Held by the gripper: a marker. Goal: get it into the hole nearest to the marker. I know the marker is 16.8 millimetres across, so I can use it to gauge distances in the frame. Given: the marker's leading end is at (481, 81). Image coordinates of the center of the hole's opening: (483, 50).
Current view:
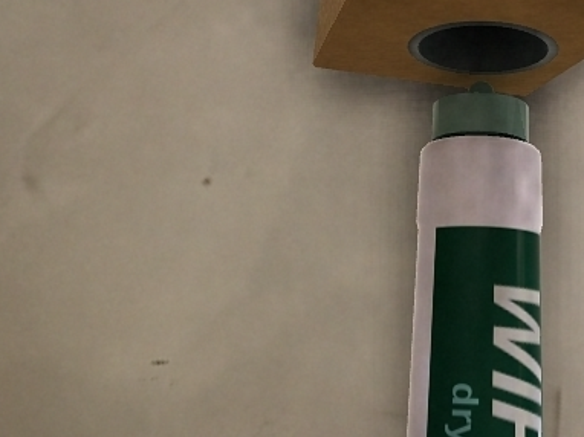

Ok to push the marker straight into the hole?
Not yet. Shift the marker 9.3 mm toward the camera. Then slide it straight in.

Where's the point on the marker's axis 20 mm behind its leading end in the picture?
(478, 224)

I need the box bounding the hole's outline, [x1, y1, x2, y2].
[417, 25, 548, 71]

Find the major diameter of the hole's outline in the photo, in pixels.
130

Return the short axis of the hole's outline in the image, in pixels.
46

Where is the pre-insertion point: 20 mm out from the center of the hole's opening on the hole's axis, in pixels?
(480, 204)

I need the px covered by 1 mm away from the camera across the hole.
2.7

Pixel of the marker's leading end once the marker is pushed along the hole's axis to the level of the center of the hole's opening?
(481, 73)

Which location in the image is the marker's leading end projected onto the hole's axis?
(482, 59)
